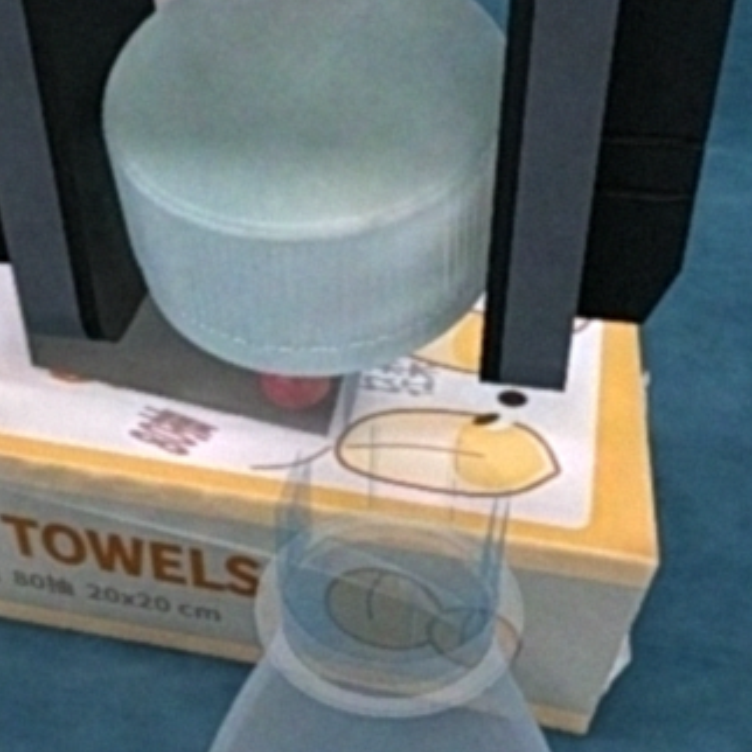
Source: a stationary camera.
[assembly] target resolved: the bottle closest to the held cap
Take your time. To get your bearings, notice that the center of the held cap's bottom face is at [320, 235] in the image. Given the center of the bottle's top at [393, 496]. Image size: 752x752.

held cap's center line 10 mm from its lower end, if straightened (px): [320, 126]

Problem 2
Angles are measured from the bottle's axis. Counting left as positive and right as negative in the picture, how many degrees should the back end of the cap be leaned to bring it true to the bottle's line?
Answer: -3°

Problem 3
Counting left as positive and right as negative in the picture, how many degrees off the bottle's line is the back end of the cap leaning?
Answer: 3°
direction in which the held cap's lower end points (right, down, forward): [0.09, 0.52, 0.85]

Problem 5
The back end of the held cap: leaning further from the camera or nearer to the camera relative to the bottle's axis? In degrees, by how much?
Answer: 14° nearer

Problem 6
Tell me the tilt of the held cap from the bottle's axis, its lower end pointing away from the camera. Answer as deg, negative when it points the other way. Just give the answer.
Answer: 14

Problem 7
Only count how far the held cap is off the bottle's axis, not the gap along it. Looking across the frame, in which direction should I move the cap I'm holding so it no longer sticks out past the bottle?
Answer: To the right.

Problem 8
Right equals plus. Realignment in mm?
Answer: 7.5 mm

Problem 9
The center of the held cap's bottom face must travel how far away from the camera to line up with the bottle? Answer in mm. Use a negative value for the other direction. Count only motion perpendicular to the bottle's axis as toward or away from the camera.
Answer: 8.1

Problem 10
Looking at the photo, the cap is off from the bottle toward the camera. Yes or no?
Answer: Yes
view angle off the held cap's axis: 44°
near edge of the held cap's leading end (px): [316, 378]
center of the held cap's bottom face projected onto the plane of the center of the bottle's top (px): [321, 548]
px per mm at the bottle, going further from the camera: 6.3
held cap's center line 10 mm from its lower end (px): [312, 145]
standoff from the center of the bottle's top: 37.8 mm
